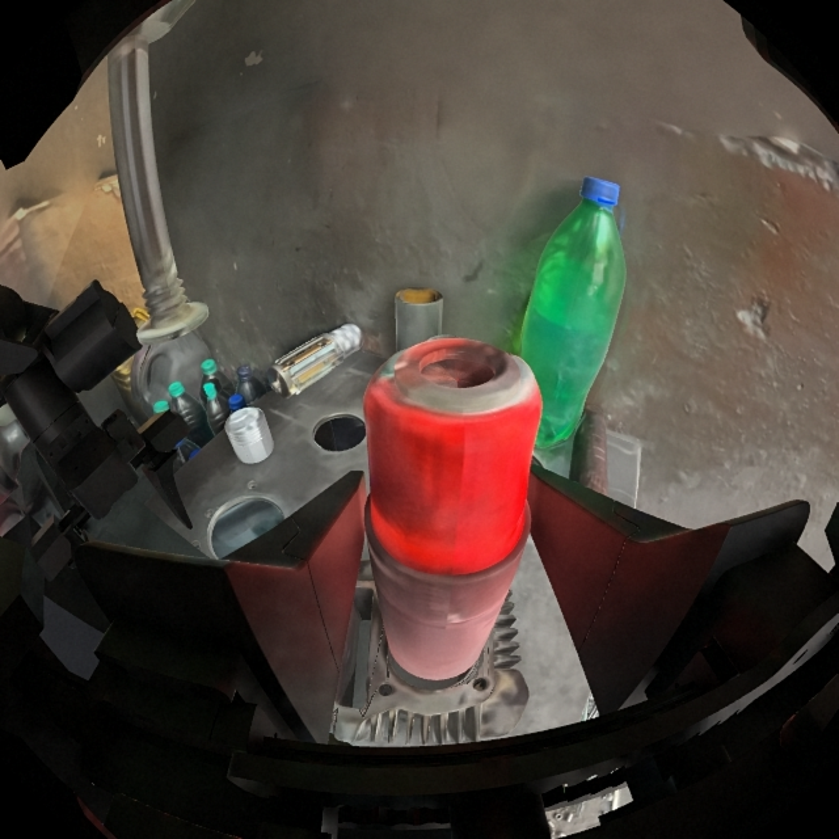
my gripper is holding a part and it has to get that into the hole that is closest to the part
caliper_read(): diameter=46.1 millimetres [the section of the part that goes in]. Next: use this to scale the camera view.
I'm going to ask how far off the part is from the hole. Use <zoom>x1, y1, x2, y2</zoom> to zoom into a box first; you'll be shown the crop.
<zoom>140, 280, 660, 800</zoom>
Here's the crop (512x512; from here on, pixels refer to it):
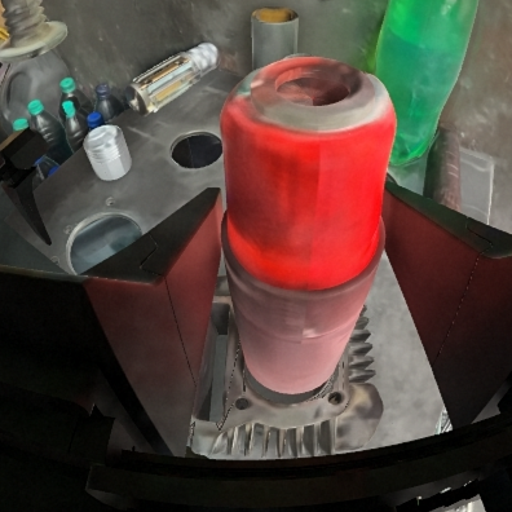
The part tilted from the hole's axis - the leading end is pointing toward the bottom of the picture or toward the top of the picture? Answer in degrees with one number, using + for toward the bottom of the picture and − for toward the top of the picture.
7
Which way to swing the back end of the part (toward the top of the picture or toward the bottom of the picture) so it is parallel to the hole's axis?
Down
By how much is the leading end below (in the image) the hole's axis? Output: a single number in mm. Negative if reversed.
-0.2
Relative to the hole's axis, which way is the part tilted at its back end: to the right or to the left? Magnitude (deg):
Left, 1°
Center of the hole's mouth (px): [288, 363]
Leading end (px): [291, 350]
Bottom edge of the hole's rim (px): [288, 403]
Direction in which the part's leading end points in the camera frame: [0.00, 0.81, 0.58]
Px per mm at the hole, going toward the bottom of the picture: 1.6
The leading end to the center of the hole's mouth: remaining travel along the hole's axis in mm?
Hard to tell from nearly end-on: roughly 28 to 50 mm. A side view would settle it.
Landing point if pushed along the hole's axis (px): [288, 363]
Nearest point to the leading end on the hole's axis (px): [291, 350]
